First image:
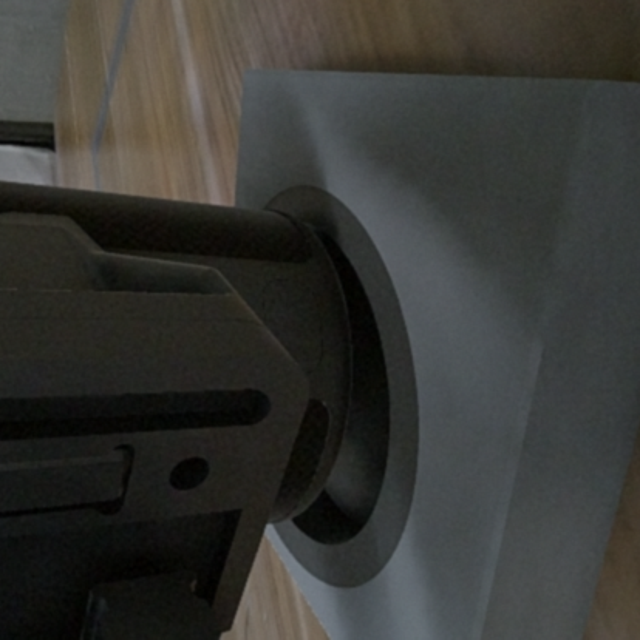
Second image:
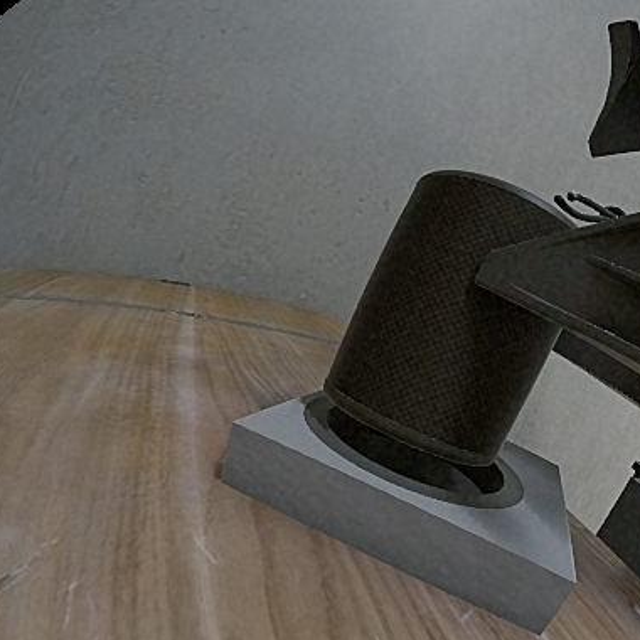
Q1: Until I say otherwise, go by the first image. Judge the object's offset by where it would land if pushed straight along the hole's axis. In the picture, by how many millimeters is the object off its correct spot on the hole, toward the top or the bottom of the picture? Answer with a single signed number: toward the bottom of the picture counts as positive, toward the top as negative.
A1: -5 mm
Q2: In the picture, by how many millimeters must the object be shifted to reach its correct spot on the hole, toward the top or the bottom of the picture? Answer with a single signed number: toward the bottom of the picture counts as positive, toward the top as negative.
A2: +5 mm
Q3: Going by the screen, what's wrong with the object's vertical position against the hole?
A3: It's high
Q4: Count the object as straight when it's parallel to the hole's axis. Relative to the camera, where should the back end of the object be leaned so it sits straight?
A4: Away from the camera
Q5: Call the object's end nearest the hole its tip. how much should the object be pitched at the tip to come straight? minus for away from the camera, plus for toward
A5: +4°
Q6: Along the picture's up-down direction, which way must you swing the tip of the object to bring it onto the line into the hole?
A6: Upward
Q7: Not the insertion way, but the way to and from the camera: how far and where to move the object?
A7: 5 mm closer to the camera
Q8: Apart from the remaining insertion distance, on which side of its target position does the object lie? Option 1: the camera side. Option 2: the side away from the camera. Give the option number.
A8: 2
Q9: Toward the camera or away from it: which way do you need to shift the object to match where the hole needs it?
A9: Toward
